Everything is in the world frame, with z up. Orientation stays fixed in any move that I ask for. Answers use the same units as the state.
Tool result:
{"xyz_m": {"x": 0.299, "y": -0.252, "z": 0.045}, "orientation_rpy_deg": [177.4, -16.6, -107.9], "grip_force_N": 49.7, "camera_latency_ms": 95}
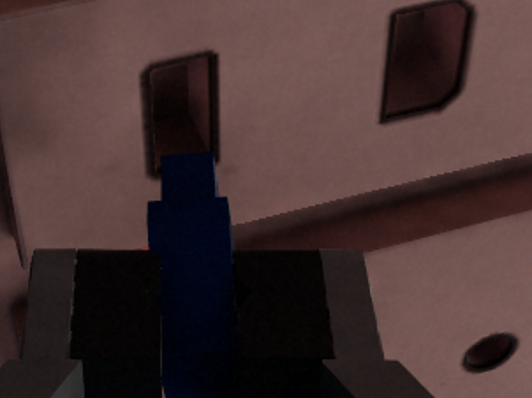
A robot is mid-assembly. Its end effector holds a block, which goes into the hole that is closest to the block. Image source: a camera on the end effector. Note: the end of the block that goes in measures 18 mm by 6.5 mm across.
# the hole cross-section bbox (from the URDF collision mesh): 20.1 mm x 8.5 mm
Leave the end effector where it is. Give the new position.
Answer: {"x": 0.299, "y": -0.252, "z": 0.045}
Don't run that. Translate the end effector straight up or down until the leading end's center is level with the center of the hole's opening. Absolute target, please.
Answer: {"x": 0.299, "y": -0.252, "z": 0.026}
